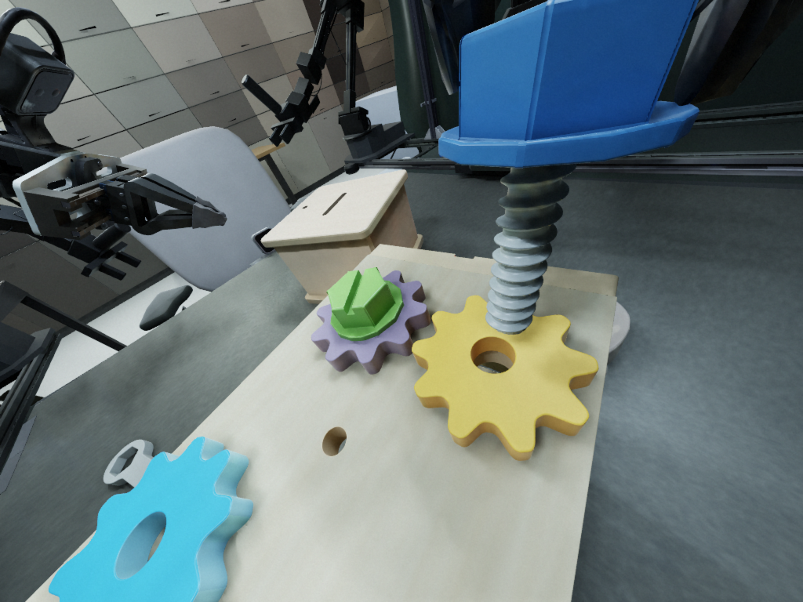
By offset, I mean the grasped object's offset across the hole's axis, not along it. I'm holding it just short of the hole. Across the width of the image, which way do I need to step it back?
To the left.
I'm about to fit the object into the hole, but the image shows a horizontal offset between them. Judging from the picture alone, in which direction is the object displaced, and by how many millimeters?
Right, 3.8 mm.
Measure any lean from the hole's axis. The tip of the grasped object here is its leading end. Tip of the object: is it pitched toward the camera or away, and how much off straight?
Toward, 7°
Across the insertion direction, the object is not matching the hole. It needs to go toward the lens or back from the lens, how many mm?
Toward the lens, 2.7 mm.
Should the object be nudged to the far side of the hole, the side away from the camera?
No
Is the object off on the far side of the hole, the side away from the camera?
Yes
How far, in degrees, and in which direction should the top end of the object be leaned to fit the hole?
6° to the left
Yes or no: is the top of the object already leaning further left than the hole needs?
no
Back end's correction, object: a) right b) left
b
